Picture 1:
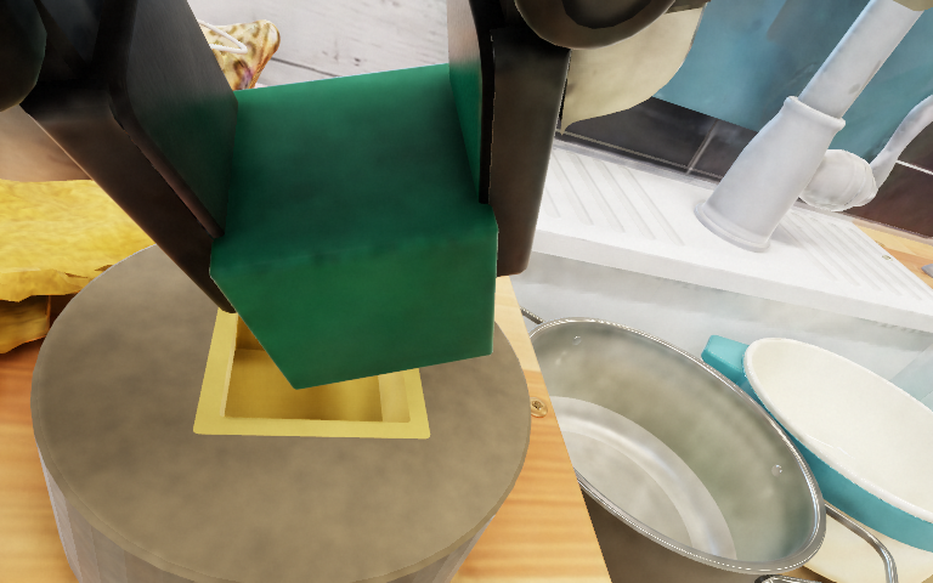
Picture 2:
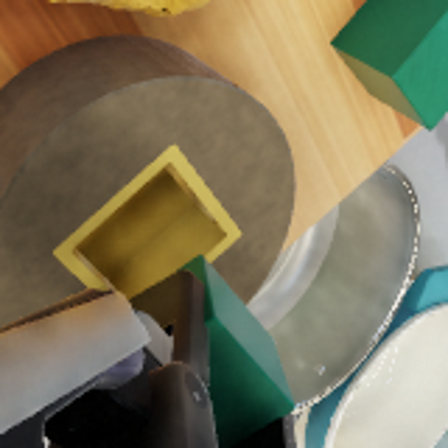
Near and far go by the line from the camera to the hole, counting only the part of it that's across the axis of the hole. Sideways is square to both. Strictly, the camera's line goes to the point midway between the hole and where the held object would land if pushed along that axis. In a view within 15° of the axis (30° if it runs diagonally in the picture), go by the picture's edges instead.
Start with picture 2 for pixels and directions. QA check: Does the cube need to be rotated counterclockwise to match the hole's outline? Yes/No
No
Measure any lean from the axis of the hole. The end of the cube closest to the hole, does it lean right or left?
It leans right.
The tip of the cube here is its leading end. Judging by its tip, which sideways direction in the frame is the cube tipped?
Right
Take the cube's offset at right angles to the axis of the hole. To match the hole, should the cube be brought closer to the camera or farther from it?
Closer
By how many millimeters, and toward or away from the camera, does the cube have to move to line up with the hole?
7 mm toward the camera.
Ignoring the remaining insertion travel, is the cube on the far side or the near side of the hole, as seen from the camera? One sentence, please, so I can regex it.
It is on the far side.
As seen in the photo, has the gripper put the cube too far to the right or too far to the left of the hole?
It has put it too far to the left.
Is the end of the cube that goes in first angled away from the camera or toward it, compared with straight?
away
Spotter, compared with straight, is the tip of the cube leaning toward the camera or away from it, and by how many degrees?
Away from the camera, 23°
